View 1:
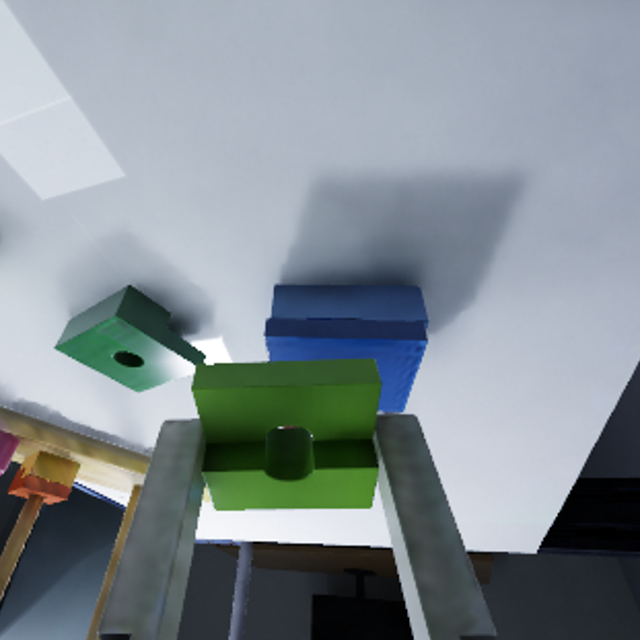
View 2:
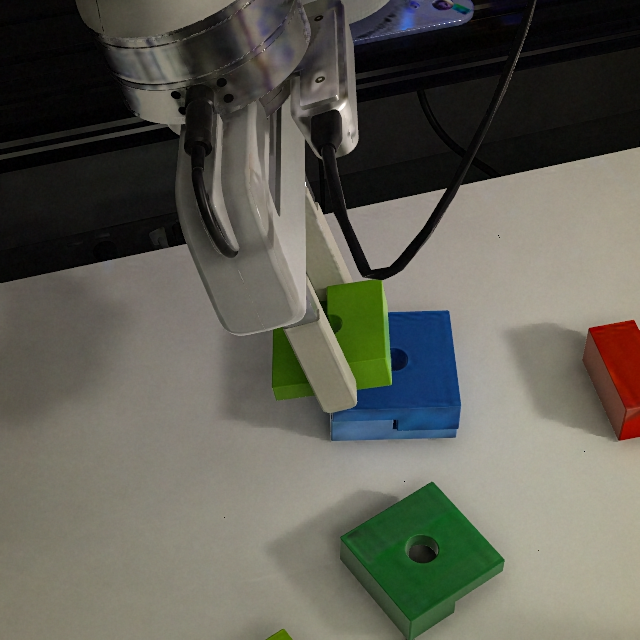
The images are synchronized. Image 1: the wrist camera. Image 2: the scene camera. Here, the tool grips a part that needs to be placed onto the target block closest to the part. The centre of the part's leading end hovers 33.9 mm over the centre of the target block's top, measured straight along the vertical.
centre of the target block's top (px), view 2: (392, 358)
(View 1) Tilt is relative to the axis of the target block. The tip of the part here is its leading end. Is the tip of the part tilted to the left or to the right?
The tip is tilted to the left.
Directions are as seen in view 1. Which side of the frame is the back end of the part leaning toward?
Right
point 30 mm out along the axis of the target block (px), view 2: (394, 323)
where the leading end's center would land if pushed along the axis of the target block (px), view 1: (292, 338)
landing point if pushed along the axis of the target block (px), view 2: (332, 392)
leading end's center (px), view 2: (332, 352)
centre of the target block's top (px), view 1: (340, 378)
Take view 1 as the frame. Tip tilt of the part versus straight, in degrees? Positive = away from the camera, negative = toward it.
+10°
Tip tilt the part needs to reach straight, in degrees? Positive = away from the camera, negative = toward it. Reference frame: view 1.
-10°
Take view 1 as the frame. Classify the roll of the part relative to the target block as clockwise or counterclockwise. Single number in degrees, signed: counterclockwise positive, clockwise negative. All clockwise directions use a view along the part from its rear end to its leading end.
-1
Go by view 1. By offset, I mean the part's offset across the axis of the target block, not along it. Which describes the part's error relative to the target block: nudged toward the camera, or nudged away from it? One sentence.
It's nudged toward the camera.
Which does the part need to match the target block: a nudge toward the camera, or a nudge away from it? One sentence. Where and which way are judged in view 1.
It needs a nudge away from the camera.
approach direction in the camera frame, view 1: [0.09, -0.71, 0.70]
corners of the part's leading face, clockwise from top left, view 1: (195, 363), (375, 357), (362, 456), (219, 459)
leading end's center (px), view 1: (287, 415)
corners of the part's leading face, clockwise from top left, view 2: (277, 320), (387, 304), (392, 385), (275, 401)
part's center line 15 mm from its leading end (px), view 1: (289, 454)
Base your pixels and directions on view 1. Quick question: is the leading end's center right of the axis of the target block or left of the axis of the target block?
left
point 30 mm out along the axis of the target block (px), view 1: (343, 441)
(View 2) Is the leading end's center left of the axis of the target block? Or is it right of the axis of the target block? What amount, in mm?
left, 32.0 mm
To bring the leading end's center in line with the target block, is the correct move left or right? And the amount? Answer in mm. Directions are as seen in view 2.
right, 32.0 mm
